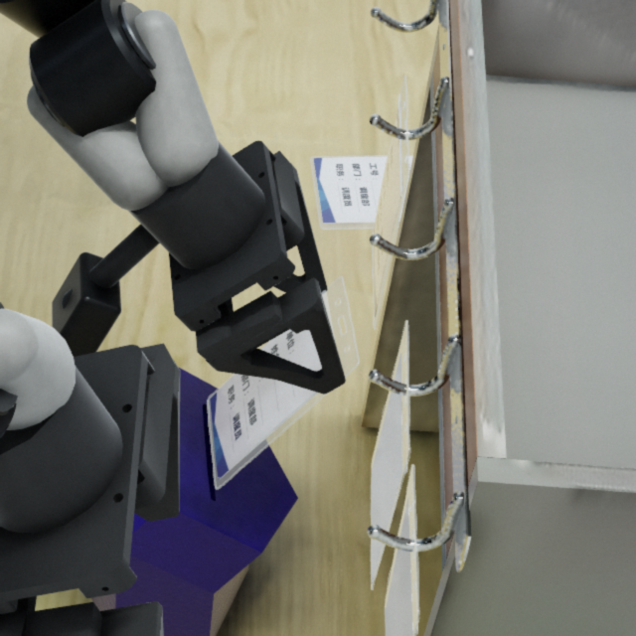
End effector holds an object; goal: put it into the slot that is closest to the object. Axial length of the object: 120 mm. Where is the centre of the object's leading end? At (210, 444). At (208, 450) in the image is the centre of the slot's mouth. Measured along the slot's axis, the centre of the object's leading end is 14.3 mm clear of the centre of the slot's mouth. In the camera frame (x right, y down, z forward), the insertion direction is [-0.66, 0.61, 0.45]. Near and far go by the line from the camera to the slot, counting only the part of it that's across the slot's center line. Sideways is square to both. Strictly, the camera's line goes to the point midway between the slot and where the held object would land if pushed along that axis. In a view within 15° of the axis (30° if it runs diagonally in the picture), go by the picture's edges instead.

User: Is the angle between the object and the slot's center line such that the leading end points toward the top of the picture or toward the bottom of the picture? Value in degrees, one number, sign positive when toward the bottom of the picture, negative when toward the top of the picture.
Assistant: -1

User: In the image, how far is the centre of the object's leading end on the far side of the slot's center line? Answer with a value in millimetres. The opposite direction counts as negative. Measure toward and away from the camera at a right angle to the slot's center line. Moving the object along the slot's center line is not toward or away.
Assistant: -17

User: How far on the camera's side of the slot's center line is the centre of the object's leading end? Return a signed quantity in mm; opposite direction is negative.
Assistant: 17

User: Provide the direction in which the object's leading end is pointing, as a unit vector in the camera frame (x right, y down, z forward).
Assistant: [-0.67, 0.60, 0.43]

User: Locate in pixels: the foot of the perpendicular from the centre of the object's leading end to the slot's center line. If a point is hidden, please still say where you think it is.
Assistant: (224, 436)

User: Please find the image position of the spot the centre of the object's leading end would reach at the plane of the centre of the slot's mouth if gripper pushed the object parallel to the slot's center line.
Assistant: (194, 458)

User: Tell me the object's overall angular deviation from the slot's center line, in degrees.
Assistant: 1°
